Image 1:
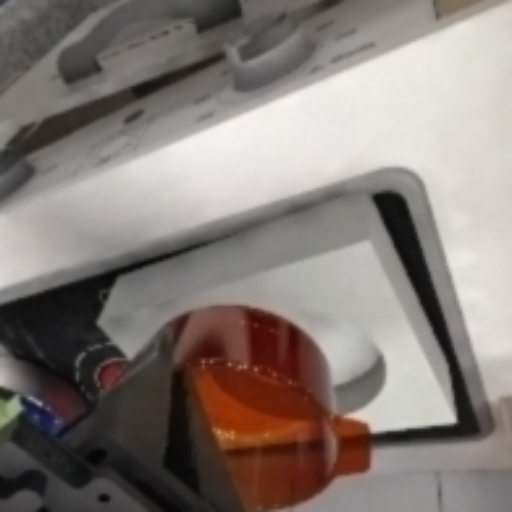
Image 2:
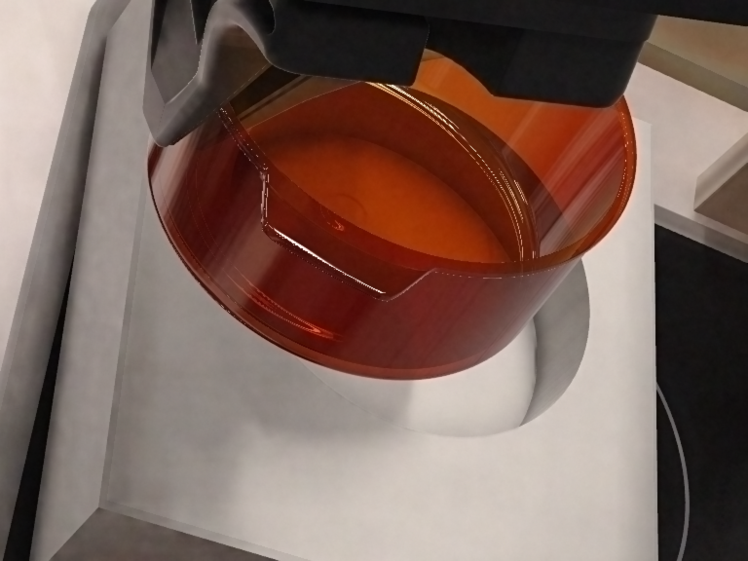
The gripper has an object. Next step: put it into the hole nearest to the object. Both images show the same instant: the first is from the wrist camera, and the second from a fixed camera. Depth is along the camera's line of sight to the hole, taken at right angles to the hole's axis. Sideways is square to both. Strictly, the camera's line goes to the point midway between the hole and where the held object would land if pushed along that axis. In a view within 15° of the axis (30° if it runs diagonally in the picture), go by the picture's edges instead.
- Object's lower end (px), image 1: (235,375)
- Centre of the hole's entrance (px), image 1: (292,370)
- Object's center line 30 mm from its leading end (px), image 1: (227,428)
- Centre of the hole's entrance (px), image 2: (415,252)
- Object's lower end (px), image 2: (343,214)
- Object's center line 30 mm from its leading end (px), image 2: (404,112)
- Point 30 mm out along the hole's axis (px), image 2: (489,176)
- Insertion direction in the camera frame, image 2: [-0.47, 0.48, 0.74]
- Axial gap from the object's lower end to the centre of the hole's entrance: 20.1 mm
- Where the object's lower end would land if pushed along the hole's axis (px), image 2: (296,265)
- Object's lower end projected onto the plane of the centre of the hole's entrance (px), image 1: (242,340)
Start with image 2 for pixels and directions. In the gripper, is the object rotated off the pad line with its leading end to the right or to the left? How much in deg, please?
Left, 1°
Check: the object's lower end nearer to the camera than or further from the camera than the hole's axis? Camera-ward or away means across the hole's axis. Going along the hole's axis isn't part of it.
Nearer
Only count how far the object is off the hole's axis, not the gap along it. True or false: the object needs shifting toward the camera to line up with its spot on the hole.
False
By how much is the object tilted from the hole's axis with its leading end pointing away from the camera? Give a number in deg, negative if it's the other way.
-2
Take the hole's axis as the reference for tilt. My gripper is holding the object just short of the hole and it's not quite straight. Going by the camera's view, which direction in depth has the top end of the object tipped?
Away from the camera
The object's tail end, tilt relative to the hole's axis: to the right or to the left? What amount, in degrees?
Left, 8°
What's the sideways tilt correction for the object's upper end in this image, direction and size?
Right, 8°
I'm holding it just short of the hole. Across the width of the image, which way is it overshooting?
To the left.
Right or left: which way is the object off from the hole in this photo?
It's off to the left.
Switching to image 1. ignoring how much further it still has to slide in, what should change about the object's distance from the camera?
make it farther
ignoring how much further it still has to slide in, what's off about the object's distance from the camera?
it's too close
